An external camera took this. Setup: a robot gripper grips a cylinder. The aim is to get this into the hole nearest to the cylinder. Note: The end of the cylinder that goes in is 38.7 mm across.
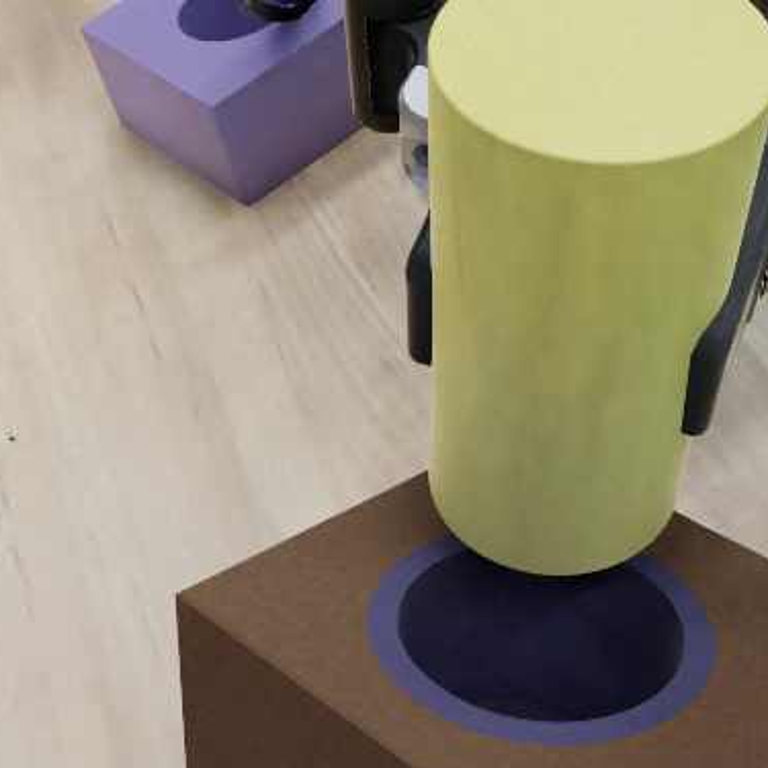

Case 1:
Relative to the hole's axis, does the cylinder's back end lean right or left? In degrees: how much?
0°
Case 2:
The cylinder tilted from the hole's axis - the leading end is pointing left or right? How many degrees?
0°
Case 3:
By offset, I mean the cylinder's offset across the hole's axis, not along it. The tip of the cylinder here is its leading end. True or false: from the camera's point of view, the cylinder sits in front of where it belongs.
False
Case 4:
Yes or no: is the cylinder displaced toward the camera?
No
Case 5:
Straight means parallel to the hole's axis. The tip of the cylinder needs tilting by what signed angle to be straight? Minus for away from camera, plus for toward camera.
+20°
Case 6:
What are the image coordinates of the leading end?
(553, 472)
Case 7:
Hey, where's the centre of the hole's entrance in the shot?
(541, 623)
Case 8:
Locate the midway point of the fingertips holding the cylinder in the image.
(554, 361)
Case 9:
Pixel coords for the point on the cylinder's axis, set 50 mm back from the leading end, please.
(582, 219)
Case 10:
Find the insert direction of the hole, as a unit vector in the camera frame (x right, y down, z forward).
[-0.06, 0.83, 0.56]
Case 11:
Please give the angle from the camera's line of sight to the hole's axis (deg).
53°
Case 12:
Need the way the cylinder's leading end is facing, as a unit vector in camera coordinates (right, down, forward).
[-0.01, 0.59, 0.80]
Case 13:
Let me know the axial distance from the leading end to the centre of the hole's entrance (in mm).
10.7 mm
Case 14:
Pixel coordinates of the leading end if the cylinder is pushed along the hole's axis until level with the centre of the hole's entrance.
(546, 531)
